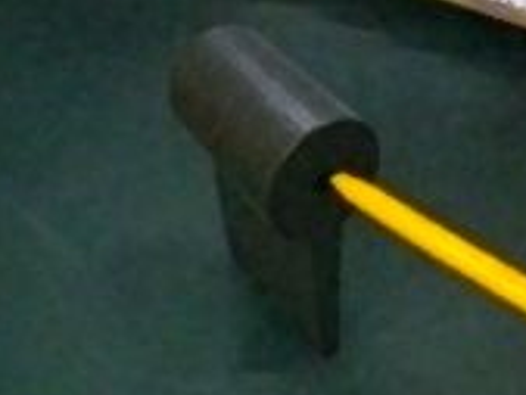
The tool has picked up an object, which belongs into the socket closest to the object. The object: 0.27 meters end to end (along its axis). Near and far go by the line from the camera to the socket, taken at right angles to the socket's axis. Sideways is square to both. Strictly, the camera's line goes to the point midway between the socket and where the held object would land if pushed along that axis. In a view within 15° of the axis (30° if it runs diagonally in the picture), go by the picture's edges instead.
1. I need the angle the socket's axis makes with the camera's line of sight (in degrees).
51°

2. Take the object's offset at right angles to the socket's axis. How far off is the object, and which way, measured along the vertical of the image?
2.1 mm toward the top

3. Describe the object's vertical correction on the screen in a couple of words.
Move it down

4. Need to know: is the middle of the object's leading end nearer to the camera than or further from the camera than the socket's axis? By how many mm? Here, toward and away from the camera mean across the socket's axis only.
Nearer, 9.0 mm

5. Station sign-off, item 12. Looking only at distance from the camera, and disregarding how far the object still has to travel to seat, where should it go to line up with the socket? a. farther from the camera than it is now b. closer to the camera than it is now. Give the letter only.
a

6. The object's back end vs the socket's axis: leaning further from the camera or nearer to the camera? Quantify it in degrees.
Nearer, 5°

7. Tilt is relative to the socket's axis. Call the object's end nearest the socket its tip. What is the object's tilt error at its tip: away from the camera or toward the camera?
The tip is off by 5° away from the camera.

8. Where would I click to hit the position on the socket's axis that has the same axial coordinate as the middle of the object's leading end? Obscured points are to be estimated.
(348, 201)

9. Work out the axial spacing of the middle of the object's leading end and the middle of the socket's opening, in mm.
8.0 mm

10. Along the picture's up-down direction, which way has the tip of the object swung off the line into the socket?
Downward

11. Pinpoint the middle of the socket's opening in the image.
(326, 182)

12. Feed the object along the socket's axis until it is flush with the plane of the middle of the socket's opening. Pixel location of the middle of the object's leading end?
(313, 156)

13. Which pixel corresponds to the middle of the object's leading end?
(335, 176)
